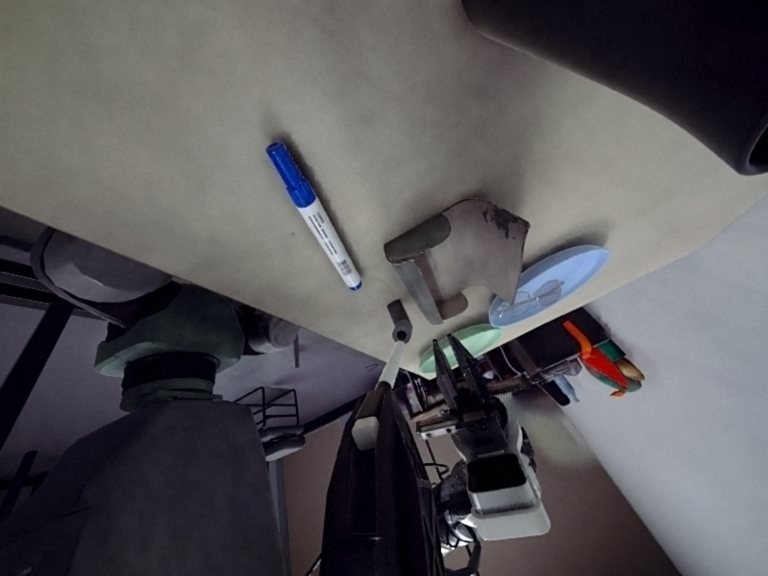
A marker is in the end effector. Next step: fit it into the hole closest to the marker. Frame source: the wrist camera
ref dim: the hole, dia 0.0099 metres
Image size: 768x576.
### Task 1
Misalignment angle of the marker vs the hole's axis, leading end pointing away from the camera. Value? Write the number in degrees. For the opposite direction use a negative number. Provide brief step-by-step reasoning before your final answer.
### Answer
If it were straight, the marker would be seen about 18° from end-on
It's seen about 23° from end-on
Its rear end leans 23 - 18 = 5° away from the camera, so its leading end points toward the camera
Answer: -5

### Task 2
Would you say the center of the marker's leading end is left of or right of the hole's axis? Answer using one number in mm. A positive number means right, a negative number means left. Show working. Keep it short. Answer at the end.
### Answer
Leading end at (401, 343), hole at (401, 335)
Gap along the axis ≈ 23.4 mm
Pushed straight in, it lands at (403, 336)
Its miss has a component of 2.2 px right
Scale that way ≈ 1.01 px/mm
Offset = 2.2 / 1.01 = 2.2 mm
Answer: 2.2

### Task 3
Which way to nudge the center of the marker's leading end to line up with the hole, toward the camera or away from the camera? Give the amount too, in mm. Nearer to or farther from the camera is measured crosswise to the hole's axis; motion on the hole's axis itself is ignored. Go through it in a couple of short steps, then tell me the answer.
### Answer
Leading end at (401, 343), hole at (401, 335)
Gap along the axis ≈ 23.4 mm
Pushed straight in, it lands at (403, 336)
Its miss has a component of 0.3 px away from the camera
Scale that way ≈ 0.98 px/mm
Offset = 0.3 / 0.98 = 0.3 mm
Answer: Toward, 0.3 mm
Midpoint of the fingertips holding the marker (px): (376, 395)
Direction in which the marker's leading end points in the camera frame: [0.21, -0.14, 0.97]
